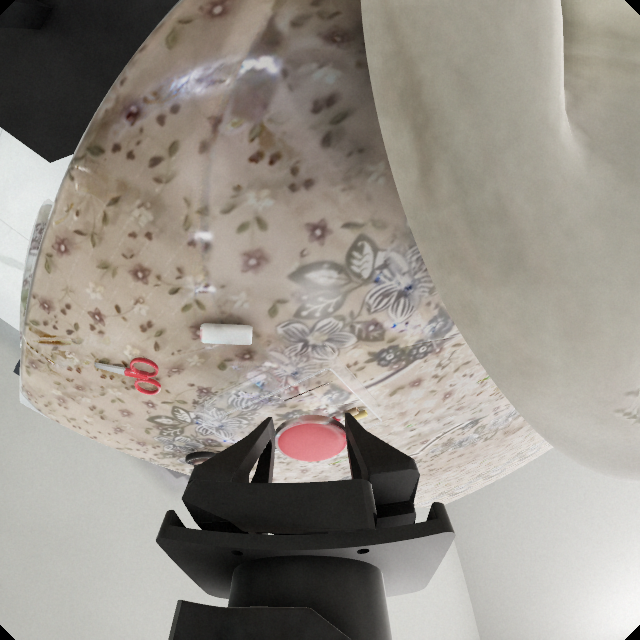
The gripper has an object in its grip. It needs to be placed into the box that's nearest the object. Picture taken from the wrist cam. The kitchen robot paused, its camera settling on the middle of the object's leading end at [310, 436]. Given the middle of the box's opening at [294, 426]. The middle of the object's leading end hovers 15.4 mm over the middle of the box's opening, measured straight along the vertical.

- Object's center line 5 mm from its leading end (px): [311, 442]
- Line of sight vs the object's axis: 54 degrees
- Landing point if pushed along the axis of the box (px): [308, 416]
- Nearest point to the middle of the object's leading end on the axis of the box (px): [296, 445]
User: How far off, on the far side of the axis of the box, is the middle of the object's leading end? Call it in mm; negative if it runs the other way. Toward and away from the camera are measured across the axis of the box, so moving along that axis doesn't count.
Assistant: -11.9
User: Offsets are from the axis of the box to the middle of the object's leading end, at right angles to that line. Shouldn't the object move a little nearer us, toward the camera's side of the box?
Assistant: No
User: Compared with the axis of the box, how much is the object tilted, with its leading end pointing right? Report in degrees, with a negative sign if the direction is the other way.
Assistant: 4
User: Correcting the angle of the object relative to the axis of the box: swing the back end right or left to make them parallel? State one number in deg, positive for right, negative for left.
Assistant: 4
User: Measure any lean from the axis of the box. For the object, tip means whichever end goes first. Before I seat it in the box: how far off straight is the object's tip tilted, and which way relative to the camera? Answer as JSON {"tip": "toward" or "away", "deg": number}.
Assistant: {"tip": "away", "deg": 9}
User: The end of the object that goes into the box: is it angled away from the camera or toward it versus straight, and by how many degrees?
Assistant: Away from the camera, 9°
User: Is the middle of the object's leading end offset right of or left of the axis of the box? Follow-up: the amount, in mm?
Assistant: Right, 10.0 mm
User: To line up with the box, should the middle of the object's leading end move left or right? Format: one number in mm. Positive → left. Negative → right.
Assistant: 10.0
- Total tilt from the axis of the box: 10 degrees
